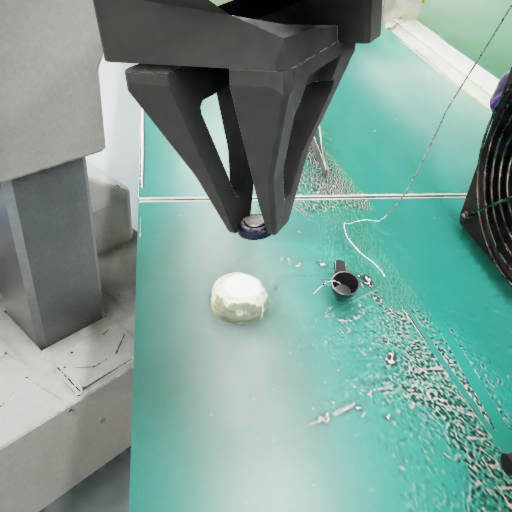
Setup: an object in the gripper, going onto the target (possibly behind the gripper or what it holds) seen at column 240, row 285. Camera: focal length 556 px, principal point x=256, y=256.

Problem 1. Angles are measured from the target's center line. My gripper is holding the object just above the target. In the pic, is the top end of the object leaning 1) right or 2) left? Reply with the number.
2

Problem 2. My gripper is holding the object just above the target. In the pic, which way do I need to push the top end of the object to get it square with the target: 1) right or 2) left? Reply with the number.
1

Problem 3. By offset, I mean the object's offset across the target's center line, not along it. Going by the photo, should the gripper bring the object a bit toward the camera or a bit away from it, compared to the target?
A bit toward the camera, 2.5 mm.

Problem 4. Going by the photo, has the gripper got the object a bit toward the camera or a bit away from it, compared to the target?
A bit away from the camera, 2.5 mm.

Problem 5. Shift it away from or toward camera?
Toward

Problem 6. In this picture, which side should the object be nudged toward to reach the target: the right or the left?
It should be nudged toward the left.

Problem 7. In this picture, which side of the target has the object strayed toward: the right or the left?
It has strayed toward the right.

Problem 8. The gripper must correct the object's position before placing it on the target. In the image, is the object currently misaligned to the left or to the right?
To the right
